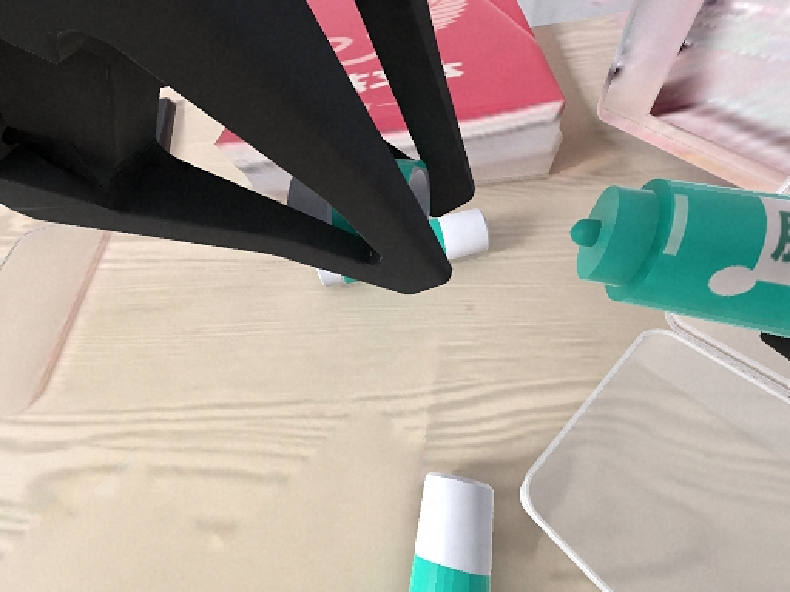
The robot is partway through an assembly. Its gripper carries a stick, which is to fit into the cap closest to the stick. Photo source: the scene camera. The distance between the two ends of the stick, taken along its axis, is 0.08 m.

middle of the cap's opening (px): (416, 217)
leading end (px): (570, 229)
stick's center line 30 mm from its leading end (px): (737, 257)
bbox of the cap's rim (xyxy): [402, 170, 428, 260]
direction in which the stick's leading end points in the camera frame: [-0.95, -0.23, 0.23]
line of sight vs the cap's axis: 74°
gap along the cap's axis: 33.7 mm
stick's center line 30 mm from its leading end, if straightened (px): (748, 246)
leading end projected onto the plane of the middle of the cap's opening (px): (419, 216)
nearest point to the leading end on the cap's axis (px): (572, 231)
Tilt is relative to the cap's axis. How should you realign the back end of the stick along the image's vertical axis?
Tilt it up
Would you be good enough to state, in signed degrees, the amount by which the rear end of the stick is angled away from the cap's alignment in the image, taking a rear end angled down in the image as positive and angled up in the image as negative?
+5°
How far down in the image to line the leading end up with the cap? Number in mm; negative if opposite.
+0.2
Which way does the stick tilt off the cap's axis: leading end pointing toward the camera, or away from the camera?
toward
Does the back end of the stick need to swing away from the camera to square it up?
No
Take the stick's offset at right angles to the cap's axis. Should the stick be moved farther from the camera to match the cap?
No
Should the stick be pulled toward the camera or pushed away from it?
pulled
